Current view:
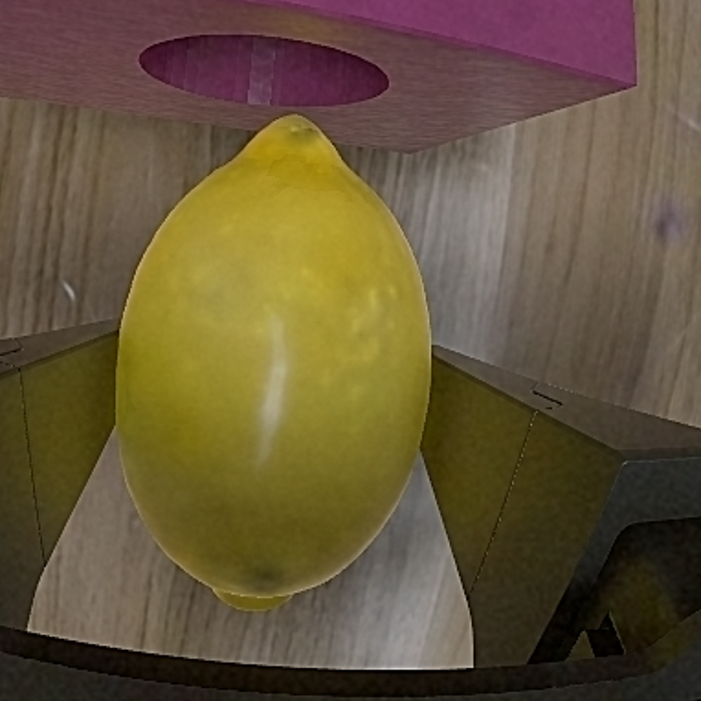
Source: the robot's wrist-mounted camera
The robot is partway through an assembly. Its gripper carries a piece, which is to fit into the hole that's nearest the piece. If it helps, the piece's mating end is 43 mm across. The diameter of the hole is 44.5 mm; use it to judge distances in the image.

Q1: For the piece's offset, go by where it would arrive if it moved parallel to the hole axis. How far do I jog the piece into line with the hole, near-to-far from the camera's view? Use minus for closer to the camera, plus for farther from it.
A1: -2.5 mm

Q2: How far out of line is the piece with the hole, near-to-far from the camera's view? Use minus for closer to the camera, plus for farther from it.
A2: +2.5 mm

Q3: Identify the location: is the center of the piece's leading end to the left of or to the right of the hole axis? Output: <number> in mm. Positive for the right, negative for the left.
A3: 6.2

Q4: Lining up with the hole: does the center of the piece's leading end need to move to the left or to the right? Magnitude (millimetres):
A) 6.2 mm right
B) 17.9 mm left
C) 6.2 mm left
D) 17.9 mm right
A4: C

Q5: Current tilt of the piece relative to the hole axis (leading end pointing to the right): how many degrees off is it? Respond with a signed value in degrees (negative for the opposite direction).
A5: -1

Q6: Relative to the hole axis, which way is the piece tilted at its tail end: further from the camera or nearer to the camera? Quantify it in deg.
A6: 9° further
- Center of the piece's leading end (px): (294, 114)
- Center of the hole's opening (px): (263, 76)
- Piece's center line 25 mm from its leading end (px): (283, 253)
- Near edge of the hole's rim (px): (263, 35)
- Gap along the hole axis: 5.8 mm
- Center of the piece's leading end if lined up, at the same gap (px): (260, 107)
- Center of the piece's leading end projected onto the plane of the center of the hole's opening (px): (297, 83)
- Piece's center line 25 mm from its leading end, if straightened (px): (282, 254)
